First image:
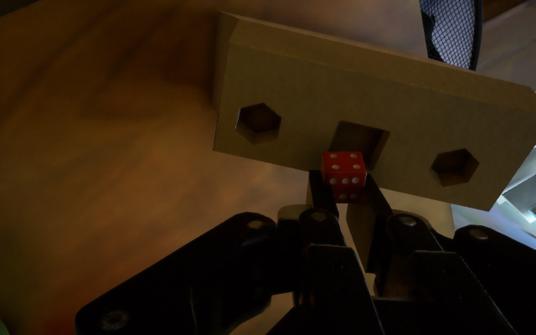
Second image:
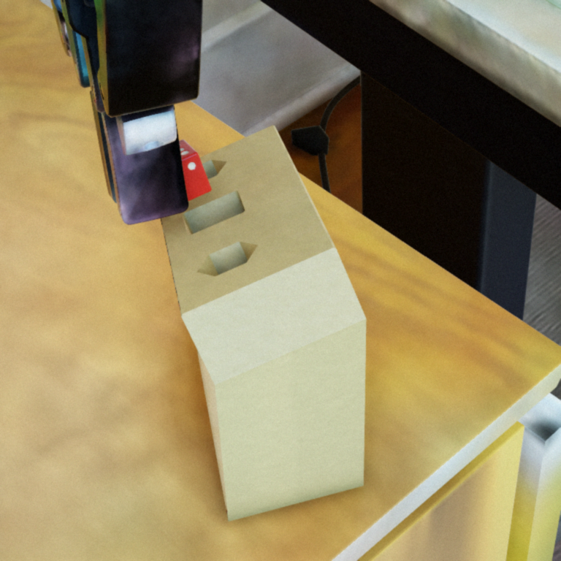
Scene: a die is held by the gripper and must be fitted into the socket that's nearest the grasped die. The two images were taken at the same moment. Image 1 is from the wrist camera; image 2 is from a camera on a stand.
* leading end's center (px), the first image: (339, 166)
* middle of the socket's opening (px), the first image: (356, 146)
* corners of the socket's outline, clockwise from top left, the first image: (338, 119), (391, 131), (373, 171), (324, 160)
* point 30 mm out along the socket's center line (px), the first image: (362, 195)
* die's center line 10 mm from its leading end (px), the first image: (343, 181)
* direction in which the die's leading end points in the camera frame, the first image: [0.00, -0.54, 0.84]
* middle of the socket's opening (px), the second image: (213, 212)
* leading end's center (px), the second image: (185, 192)
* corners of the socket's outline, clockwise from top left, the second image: (182, 214), (237, 189), (245, 211), (187, 236)
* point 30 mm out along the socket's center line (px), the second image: (175, 131)
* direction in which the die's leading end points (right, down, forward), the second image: [0.29, 0.82, 0.49]
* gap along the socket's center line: 8.1 mm
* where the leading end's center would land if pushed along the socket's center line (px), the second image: (195, 213)
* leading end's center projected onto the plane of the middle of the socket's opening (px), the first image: (339, 154)

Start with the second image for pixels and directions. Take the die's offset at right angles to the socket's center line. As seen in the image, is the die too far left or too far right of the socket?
Too far left

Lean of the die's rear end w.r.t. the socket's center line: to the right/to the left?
right

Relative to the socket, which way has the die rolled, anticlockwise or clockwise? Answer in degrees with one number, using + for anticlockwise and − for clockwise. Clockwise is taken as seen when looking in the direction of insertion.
+12

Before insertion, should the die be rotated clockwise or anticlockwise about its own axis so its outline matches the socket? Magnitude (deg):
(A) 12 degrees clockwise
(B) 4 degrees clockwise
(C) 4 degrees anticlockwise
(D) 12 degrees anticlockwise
A

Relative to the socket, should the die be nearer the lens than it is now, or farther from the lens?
Nearer

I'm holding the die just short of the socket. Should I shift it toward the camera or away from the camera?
I should shift it toward the camera.

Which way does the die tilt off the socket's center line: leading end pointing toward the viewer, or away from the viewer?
away

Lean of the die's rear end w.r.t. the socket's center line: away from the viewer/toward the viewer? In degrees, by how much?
toward, 5 degrees
